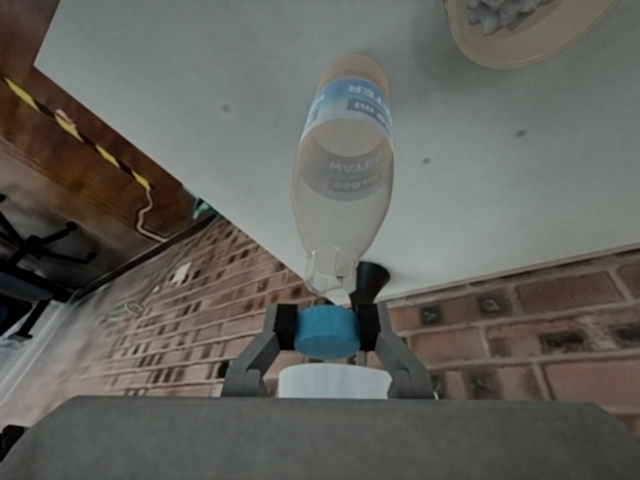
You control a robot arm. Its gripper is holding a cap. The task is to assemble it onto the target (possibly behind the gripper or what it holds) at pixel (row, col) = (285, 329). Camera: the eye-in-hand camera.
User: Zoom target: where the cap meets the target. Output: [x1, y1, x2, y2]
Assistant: [260, 230, 400, 370]
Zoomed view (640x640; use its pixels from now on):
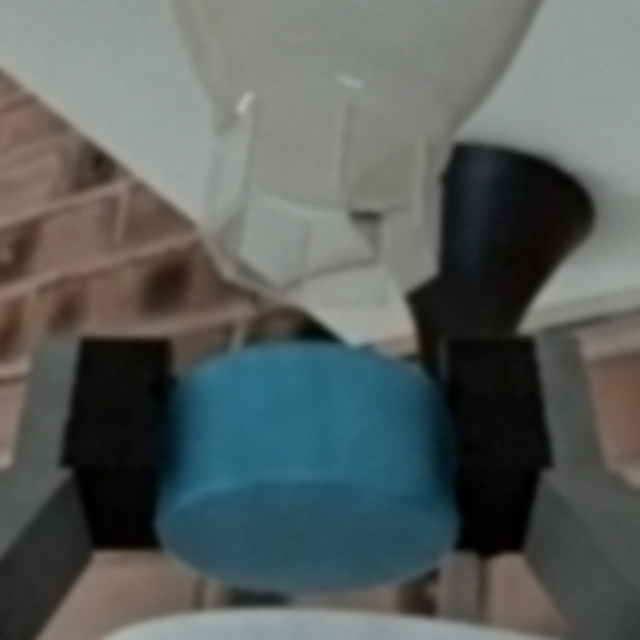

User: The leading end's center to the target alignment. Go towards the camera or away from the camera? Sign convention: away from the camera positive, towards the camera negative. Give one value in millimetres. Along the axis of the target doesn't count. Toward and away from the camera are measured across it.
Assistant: -16

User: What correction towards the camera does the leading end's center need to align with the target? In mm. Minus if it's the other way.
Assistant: 16
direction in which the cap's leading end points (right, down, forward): [0.02, -0.74, 0.68]
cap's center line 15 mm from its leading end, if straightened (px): [291, 546]
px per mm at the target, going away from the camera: 4.8
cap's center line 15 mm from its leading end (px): [306, 544]
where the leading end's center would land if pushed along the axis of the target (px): [316, 322]
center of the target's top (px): [318, 253]

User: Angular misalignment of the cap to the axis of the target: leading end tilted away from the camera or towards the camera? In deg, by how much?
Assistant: away, 3°

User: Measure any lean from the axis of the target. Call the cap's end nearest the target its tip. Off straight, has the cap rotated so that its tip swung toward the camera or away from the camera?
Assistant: Away from the camera
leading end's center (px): [307, 407]

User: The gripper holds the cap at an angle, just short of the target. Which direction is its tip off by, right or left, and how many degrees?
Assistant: Left, 6 degrees

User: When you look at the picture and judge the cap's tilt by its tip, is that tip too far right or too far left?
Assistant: The tip is too far left.
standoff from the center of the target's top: 10 mm
